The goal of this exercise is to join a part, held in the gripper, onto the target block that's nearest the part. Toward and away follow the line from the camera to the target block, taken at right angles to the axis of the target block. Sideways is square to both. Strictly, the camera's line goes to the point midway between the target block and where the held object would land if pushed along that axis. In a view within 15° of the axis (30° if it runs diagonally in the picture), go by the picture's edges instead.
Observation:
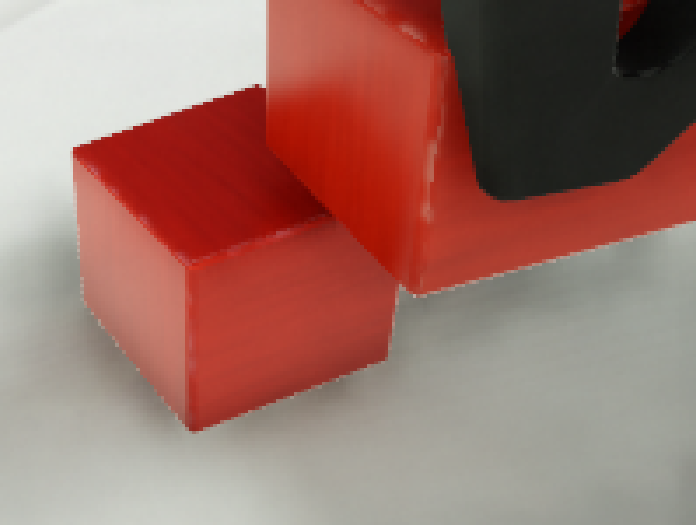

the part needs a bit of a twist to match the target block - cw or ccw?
ccw

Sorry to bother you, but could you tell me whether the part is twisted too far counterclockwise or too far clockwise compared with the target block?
Clockwise

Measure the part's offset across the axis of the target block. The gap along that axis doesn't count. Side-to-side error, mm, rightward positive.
26 mm

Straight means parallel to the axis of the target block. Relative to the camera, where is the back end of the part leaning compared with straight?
Toward the camera

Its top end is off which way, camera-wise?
Toward the camera.

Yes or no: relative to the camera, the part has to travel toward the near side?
No

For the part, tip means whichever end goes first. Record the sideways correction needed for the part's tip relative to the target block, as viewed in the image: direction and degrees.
Left, 2°
